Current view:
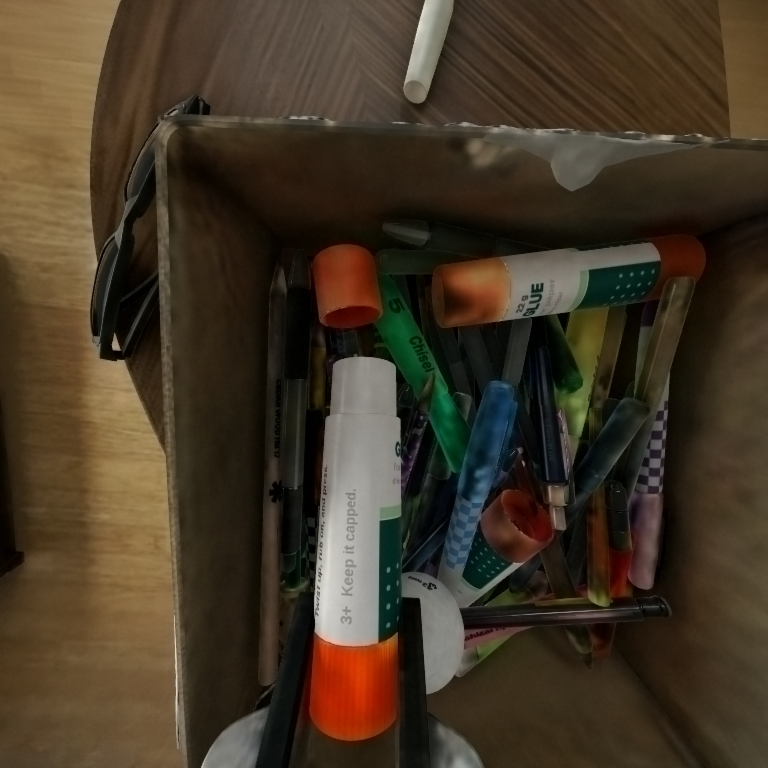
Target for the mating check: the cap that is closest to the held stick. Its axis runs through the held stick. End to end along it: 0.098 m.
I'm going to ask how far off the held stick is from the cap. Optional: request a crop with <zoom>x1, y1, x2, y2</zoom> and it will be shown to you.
<zoom>90, 190, 540, 640</zoom>
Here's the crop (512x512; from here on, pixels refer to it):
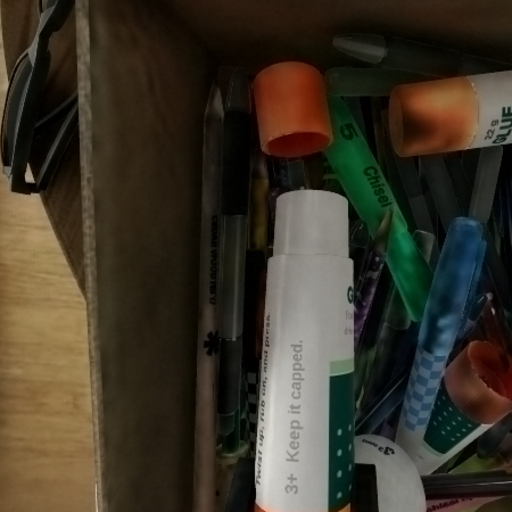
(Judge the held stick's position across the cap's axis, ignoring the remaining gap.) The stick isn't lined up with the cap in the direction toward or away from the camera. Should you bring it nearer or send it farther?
Farther
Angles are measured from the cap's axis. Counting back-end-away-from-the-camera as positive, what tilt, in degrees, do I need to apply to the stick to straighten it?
9.4 degrees
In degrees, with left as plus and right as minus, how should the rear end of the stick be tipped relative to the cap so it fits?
-9.8°
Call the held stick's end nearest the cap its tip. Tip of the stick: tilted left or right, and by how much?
Right by 9.8°
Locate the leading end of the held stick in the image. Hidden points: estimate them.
(312, 202)
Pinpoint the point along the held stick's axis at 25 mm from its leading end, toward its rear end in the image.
(310, 279)
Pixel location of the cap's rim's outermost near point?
(295, 132)
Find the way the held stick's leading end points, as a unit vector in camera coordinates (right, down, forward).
[0.01, -0.96, 0.27]
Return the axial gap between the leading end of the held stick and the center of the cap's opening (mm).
23.5
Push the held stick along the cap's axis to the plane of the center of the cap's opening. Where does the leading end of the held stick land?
(302, 134)
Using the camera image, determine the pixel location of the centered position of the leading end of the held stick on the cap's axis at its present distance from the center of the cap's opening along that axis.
(307, 208)
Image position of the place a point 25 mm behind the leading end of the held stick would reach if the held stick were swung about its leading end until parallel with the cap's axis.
(324, 278)
